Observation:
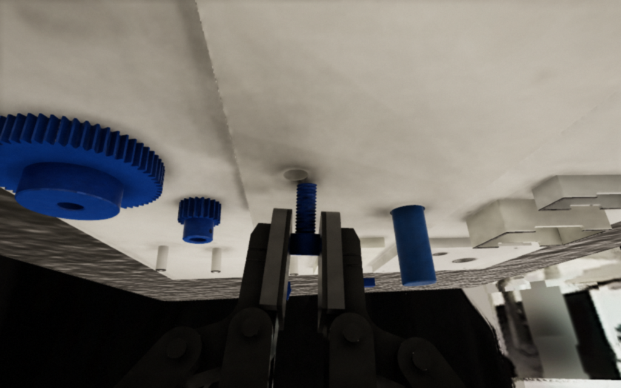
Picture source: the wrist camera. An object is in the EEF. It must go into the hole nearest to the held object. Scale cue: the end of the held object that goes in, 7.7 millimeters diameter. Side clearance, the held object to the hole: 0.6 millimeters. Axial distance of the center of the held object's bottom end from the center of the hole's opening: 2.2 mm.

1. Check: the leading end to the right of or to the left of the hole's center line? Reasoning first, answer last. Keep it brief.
Leading end at [306, 184], hole at [295, 175]
Gap along the axis ≈ 2.2 mm
Pushed straight in, it lands at [306, 179]
Its miss has a component of 10.9 px to the right
Scale that way ≈ 2.64 px/mm
Offset = 10.9 / 2.64 = 4.1 mm
Answer: Right
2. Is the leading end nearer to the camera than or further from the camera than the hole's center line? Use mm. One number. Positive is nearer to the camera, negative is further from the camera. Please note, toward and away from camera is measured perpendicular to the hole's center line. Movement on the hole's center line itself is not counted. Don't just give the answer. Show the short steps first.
Leading end at [306, 184], hole at [295, 175]
Gap along the axis ≈ 2.2 mm
Pushed straight in, it lands at [306, 179]
Its miss has a component of 4.6 px further from the camera
Scale that way ≈ 1.14 px/mm
Offset = 4.6 / 1.14 = 4.0 mm
Answer: -4.0
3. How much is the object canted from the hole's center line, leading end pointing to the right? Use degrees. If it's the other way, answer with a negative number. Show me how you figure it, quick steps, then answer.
Leading end at [306, 184]
20 mm back along its center line: [305, 237]
If it were straight, that would be at [309, 235]
The difference has a component of 4.1 px to the left
At about 2.73 px/mm, that's 4.1 / 2.73 = 1.5 mm
Its tail end leans asin(1.5 / 20) = 4° that way, so its leading end points to the right
Answer: 4
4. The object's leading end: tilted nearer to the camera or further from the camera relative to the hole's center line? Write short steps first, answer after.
Leading end at [306, 184]
20 mm back along its center line: [305, 237]
If it were straight, that would be at [309, 235]
The difference has a component of 3.3 px further from the camera
At about 0.74 px/mm, that's 3.3 / 0.74 = 4.5 mm
Its tail end leans asin(4.5 / 20) = 13° that way, so its leading end points nearer to the camera
Answer: Nearer
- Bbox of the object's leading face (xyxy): [296, 182, 317, 186]
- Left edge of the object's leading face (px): [296, 184]
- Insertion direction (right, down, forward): [-0.05, -0.92, 0.39]
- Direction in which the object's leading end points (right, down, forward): [0.03, -0.98, 0.17]
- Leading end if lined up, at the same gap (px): [295, 180]
